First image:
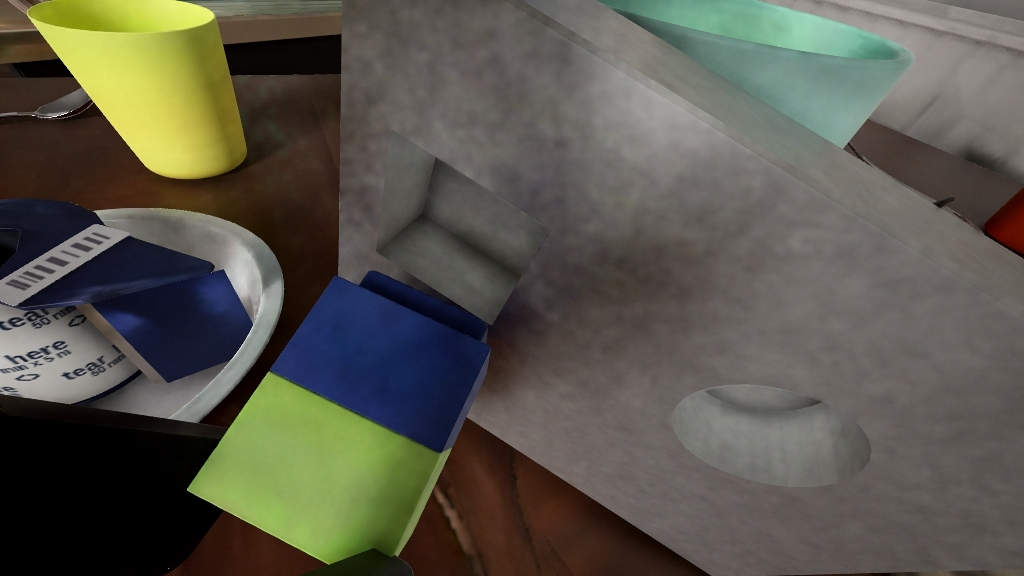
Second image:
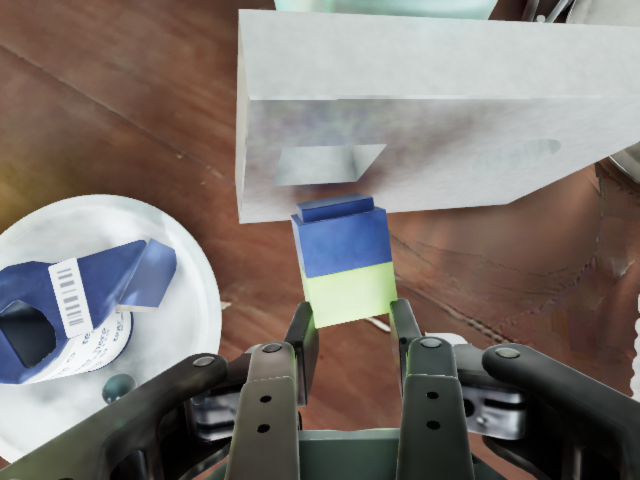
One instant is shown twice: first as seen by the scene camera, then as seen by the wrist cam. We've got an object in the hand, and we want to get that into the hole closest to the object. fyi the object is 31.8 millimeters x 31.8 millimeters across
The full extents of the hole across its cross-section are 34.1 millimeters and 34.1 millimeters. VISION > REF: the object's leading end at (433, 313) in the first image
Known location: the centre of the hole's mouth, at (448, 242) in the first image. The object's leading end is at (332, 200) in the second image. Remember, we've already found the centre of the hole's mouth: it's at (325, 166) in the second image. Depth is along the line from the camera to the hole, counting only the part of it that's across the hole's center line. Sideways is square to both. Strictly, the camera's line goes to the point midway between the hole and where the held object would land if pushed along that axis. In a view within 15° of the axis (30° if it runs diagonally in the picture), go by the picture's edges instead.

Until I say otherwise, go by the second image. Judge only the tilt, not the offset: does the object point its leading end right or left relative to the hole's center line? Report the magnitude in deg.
left, 1°

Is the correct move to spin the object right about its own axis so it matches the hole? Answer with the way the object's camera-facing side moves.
yes

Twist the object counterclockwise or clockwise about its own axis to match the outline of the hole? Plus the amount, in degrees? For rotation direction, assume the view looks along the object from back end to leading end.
clockwise, 7°

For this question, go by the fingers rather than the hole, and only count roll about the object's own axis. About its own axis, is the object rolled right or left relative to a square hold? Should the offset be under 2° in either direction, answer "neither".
right

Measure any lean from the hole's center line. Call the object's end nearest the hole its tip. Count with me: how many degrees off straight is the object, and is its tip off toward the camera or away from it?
23 degrees, toward the camera.

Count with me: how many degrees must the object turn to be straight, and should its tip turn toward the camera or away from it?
23 degrees, away from the camera.

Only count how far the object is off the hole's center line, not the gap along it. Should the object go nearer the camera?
Yes

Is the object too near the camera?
No
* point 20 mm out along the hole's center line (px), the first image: (390, 301)
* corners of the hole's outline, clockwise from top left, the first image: (391, 128), (550, 228), (491, 325), (375, 251)
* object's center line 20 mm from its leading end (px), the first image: (386, 397)
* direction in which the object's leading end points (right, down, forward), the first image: [0.40, -0.84, 0.36]
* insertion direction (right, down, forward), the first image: [0.41, -0.61, 0.68]
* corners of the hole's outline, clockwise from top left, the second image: (283, 147), (387, 144), (356, 181), (272, 186)
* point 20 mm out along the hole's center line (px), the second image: (332, 221)
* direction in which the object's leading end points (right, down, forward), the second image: [-0.16, -0.97, -0.20]
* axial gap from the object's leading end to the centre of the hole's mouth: 8.5 mm
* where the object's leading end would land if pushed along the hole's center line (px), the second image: (329, 179)
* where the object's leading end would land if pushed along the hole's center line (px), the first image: (453, 290)

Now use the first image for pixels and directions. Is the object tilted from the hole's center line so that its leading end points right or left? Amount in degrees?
left, 12°
